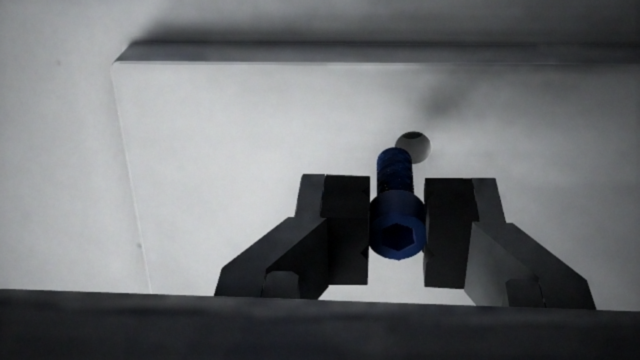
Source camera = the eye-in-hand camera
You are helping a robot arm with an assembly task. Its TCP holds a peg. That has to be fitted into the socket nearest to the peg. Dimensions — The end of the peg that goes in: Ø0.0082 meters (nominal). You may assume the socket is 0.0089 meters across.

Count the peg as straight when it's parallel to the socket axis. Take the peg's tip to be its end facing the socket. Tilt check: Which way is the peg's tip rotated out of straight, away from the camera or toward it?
The tip is rotated 6° toward the camera.
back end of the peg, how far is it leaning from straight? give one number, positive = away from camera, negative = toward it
+6°
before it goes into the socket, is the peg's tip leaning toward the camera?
yes
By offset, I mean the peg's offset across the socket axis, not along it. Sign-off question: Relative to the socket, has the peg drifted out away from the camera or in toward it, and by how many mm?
In toward the camera, 2.6 mm
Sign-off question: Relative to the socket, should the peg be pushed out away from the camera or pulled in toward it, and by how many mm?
Out away from the camera, 2.6 mm
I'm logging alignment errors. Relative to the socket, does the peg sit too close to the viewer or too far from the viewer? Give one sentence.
It sits too close to the viewer.
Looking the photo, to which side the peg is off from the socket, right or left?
Left
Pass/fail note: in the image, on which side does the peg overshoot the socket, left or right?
Left
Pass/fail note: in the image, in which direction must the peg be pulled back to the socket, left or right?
Right
